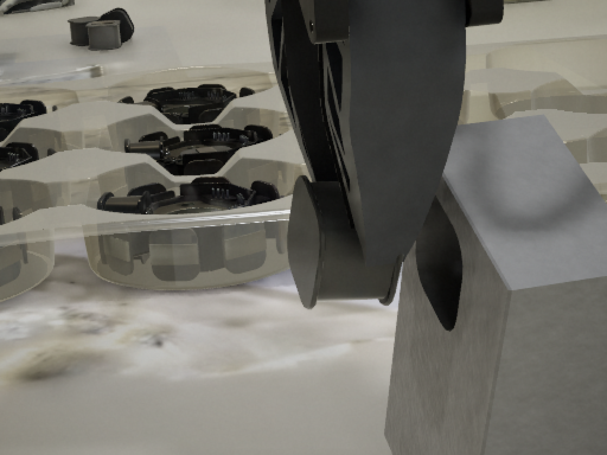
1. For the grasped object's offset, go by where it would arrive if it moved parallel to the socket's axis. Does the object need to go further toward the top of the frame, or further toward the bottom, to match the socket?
Further toward the bottom
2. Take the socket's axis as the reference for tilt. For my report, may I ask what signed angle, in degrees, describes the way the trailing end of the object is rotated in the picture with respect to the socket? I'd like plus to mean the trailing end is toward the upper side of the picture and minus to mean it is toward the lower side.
+5.6°
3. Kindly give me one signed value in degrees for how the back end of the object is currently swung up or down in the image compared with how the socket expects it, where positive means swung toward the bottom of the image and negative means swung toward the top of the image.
-5.6°
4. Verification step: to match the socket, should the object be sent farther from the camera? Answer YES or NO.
YES
